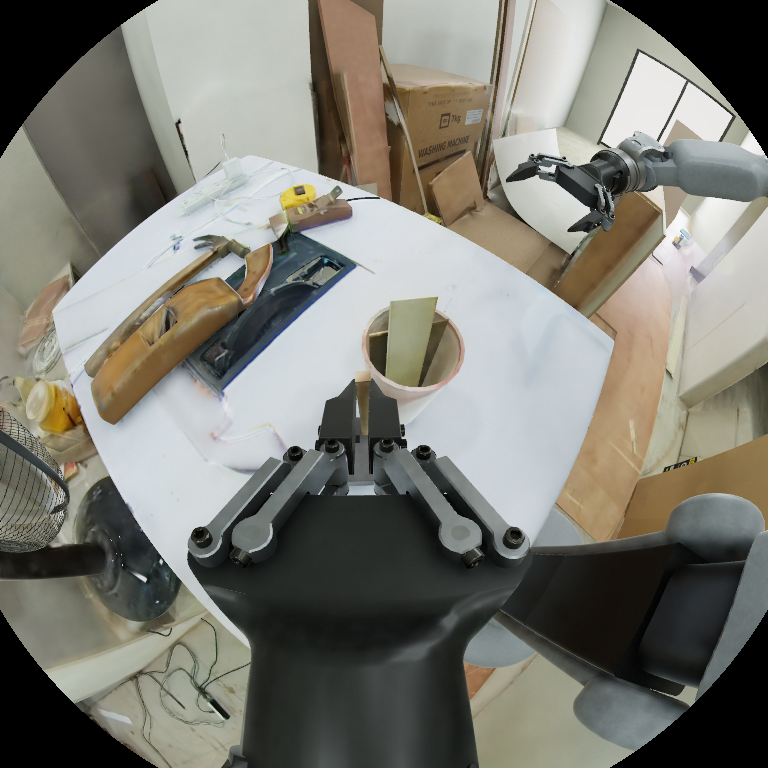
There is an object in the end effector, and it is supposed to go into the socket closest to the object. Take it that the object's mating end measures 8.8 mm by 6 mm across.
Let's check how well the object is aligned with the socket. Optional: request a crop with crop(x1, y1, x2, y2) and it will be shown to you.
crop(320, 380, 420, 480)
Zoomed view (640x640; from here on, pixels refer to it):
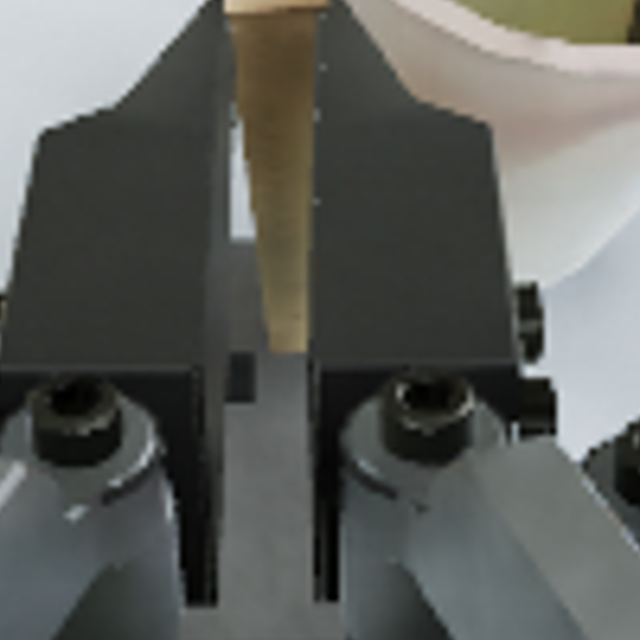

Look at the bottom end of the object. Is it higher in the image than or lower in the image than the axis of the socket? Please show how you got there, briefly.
Lower end at [301, 330], socket at [218, 379]
Gap along the axis ≈ 3.6 mm
Pushed straight in, it lands at [301, 337]
Its miss has a component of 43.2 px up in the image
Scale that way ≈ 7.1 px/mm
Offset = 43.2 / 7.1 = 6.1 mm
Answer: higher

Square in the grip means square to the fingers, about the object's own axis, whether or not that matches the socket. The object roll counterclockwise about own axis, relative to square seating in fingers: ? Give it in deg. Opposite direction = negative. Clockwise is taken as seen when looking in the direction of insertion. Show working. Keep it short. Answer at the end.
Across its lower end, its midline runs from [269, 333] to [332, 327]
Square in the fingers, that would run from [269, 331] to [333, 330]
So it's rolled about 5° counterclockwise
Answer: 5

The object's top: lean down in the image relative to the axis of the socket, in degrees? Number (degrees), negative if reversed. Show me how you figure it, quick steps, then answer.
Lower end at [301, 330]
50 mm back along its center line: [290, 214]
If it were straight, that would be at [300, 213]
The difference has a component of 0.4 px down in the image
At about 8.56 px/mm, that's 0.4 / 8.56 = 0.0 mm
Its top leans asin(0.0 / 50) = 0° that way
Answer: 0

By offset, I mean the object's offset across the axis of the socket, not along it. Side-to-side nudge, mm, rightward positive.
-11.1 mm

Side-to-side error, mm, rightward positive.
11.1 mm

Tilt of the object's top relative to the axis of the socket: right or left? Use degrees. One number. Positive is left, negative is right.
1

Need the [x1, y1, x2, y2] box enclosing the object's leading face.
[267, 306, 335, 355]

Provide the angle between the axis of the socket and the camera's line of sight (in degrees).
14 degrees

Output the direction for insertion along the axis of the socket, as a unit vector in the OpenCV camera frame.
[-0.05, 0.41, 0.91]
